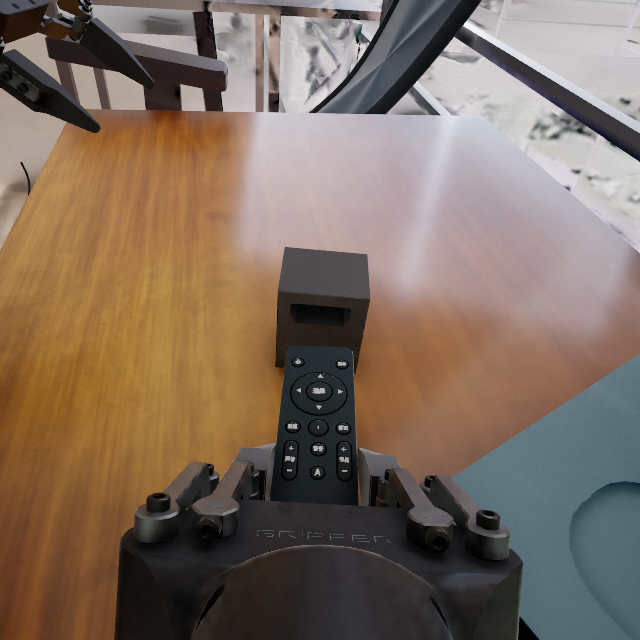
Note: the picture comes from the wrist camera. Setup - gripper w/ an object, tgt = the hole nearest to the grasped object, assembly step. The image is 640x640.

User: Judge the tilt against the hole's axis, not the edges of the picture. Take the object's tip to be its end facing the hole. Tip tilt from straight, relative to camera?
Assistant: 2° away from the camera.

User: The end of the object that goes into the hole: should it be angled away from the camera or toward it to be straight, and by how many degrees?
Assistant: Toward the camera, 2°

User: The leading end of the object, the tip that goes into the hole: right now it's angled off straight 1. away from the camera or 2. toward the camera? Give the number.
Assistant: 1

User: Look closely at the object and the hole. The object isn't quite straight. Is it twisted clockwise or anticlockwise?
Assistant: anticlockwise
